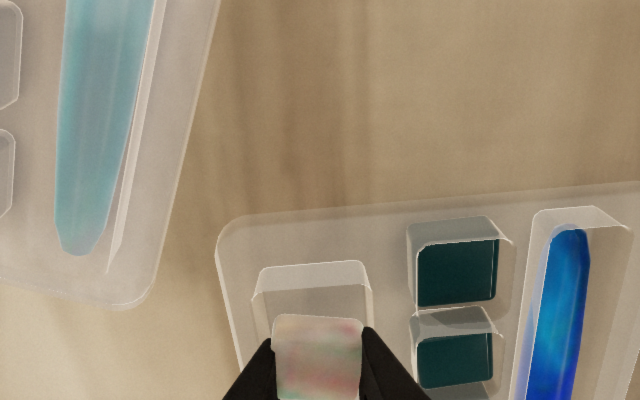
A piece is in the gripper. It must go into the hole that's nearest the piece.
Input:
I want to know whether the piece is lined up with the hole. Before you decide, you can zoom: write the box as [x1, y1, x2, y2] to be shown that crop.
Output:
[150, 140, 410, 400]
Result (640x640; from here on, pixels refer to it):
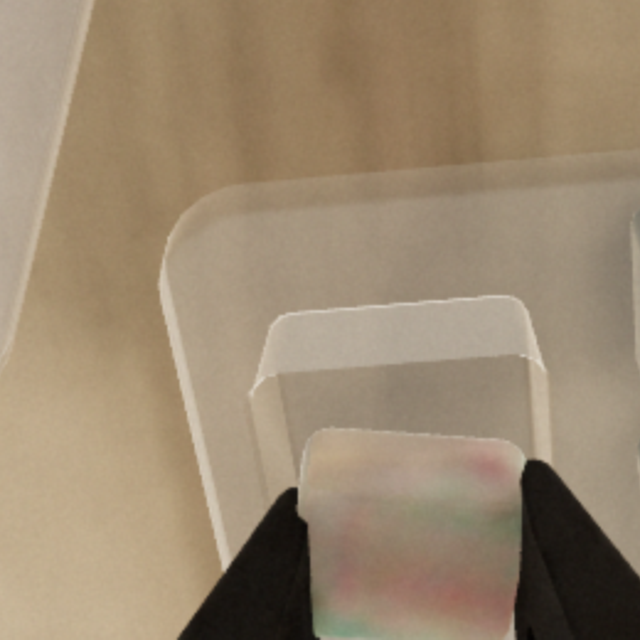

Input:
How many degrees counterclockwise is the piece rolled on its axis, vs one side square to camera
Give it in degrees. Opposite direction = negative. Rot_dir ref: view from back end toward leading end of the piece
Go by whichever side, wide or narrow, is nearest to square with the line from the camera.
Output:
-5.6

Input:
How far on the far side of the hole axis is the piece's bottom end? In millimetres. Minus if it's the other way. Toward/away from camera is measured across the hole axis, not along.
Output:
+0.3

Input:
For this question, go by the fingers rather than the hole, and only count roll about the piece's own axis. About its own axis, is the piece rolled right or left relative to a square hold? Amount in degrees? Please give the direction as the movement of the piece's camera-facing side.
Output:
Right, 6.1°

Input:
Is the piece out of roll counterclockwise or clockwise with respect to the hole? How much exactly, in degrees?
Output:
Clockwise, 10.5°

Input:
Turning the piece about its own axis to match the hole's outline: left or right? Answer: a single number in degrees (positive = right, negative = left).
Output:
-10.5
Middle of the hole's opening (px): (408, 475)
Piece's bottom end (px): (408, 500)
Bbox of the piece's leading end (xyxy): [298, 416, 524, 577]
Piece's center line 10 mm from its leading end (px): (408, 577)
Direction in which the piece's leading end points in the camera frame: [-0.01, -0.42, 0.91]
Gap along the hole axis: 3.1 mm
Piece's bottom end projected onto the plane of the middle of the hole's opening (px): (407, 477)
